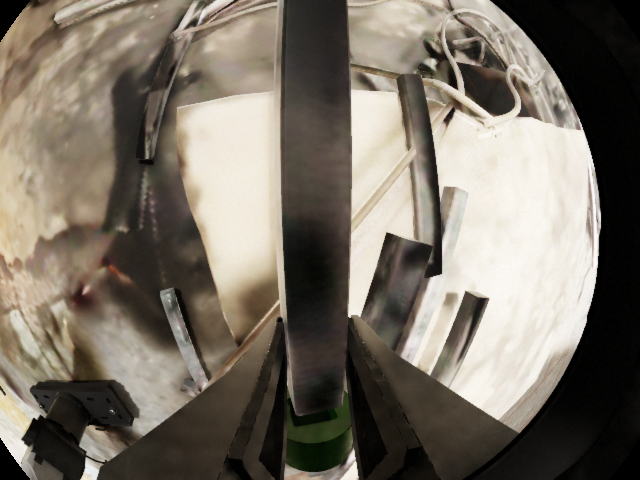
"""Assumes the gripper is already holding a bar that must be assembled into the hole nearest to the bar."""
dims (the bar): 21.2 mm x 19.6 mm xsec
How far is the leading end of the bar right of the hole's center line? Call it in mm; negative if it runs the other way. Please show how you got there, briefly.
Leading end at (314, 396), hole at (311, 408)
Gap along the axis ≈ 14.5 mm
Pushed straight in, it lands at (315, 415)
Its miss has a component of 3.3 px right
Scale that way ≈ 2.02 px/mm
Offset = 3.3 / 2.02 = 1.6 mm
Final answer: +1.6
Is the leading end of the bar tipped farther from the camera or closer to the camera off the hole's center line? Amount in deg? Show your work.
If it were straight, the bar would be seen about 42° from end-on
It's seen about 41° from end-on
Its tail end leans 42 - 41 = 1° closer to the camera, so its leading end points farther from the camera
Final answer: 1° farther
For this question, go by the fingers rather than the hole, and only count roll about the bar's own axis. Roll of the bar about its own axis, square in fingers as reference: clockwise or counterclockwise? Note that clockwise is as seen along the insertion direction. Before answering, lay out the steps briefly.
Across its leading end, its midline runs from (291, 400) to (336, 391)
Square in the fingers, that would run from (291, 396) to (337, 395)
So it's rolled about 14° counterclockwise
Final answer: Counterclockwise
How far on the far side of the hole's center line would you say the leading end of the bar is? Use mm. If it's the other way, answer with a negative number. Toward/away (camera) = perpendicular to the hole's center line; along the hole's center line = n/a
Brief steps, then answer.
Leading end at (314, 396), hole at (311, 408)
Gap along the axis ≈ 14.5 mm
Pushed straight in, it lands at (315, 415)
Its miss has a component of 6.9 px closer to the camera
Scale that way ≈ 1.46 px/mm
Offset = 6.9 / 1.46 = 4.7 mm
Final answer: -4.7
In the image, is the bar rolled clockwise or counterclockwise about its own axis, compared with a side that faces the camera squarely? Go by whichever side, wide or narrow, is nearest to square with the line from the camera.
Counterclockwise
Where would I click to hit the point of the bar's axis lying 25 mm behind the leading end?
(313, 357)
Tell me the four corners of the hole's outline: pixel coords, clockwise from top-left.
(286, 398), (326, 391), (338, 418), (293, 427)
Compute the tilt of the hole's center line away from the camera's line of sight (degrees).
40
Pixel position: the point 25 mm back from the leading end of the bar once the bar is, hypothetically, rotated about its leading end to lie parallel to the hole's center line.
(312, 356)
